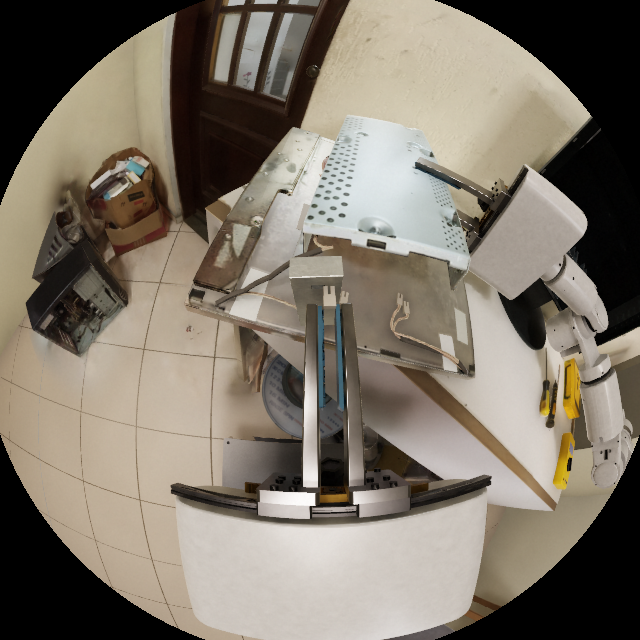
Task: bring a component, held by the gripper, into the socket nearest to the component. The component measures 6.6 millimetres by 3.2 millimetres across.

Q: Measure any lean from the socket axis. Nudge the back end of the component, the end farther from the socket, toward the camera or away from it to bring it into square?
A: Away from it
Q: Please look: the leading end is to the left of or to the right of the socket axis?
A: right
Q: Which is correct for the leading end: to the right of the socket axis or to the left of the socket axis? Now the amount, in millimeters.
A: right, 6 mm
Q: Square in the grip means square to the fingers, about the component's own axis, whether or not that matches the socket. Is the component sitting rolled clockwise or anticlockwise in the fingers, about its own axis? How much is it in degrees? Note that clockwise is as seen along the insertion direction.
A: Hard to tell from this view: somewhere between 19° clockwise and 20° anticlockwise. I'd look again from closer, or from another side.
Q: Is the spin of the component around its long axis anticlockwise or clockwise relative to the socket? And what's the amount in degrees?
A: Can't tell exactly from this view: somewhere between 17° clockwise and 22° anticlockwise. I'd look again from closer, or from another side.
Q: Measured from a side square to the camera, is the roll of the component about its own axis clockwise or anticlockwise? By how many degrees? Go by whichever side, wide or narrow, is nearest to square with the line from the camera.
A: Can't tell exactly from this view: somewhere between 29° clockwise and 11° anticlockwise. A closer look or another angle would help.
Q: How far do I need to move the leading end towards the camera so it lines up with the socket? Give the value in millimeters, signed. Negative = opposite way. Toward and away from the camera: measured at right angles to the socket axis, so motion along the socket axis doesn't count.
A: 0
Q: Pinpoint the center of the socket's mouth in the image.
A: (318, 287)
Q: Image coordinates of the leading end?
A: (328, 287)
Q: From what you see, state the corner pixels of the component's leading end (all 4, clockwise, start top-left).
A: (323, 285), (334, 285), (334, 289), (323, 289)
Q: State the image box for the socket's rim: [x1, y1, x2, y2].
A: [311, 284, 325, 289]
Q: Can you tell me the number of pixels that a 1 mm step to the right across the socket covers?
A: 1.8
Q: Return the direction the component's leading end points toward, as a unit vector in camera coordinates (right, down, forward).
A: [-0.02, -0.87, 0.49]
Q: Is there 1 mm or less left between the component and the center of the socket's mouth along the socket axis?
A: yes
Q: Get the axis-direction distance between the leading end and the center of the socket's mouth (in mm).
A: 1 mm
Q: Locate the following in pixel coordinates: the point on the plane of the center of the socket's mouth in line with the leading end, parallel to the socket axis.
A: (328, 286)
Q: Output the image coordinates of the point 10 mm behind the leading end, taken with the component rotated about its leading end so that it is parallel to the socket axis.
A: (329, 303)
